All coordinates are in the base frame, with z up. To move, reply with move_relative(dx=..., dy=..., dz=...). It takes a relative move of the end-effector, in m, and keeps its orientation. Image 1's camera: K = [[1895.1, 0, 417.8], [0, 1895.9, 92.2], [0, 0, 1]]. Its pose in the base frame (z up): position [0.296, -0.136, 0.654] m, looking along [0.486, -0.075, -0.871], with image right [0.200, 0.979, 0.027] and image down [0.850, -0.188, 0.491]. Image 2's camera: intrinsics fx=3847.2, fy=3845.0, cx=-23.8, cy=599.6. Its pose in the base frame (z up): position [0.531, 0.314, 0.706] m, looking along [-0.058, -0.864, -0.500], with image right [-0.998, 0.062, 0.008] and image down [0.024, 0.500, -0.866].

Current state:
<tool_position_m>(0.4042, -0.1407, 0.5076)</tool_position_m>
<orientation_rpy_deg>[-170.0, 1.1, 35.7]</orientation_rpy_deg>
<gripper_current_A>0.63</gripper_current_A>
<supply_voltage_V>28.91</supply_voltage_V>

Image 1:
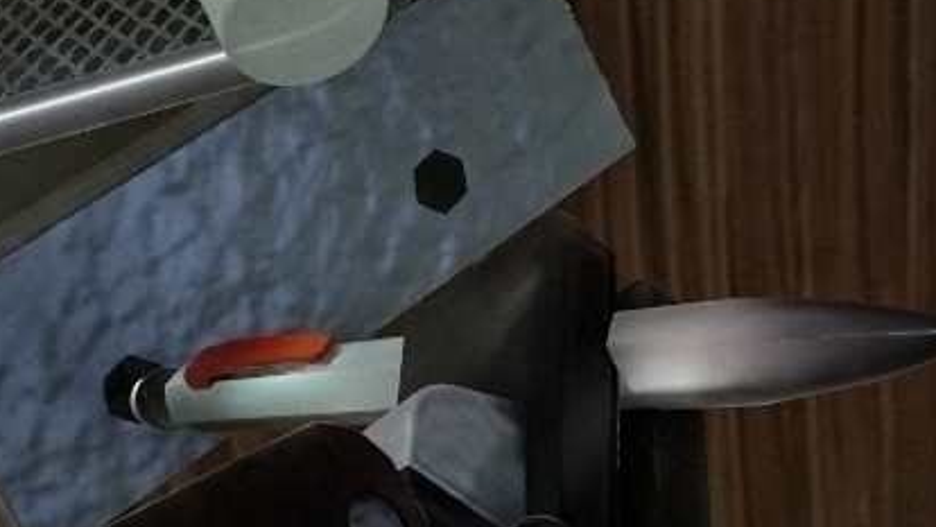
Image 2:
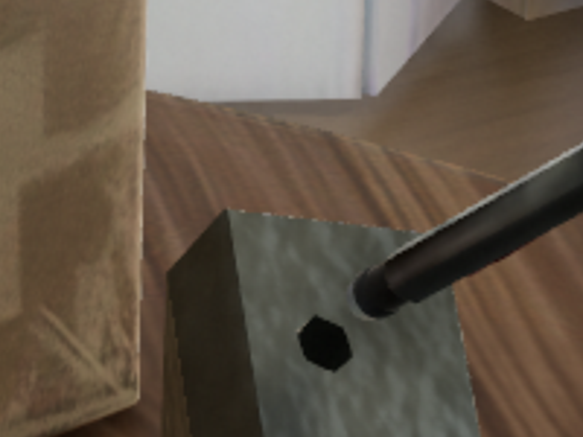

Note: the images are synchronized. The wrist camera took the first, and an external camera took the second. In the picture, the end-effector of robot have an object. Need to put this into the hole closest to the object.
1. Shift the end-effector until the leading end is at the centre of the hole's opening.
move_relative(dx=0.0045, dy=-0.0044, dz=-0.0090)
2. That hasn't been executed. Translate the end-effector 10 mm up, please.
move_relative(dx=0.0000, dy=0.0000, dz=0.0100)
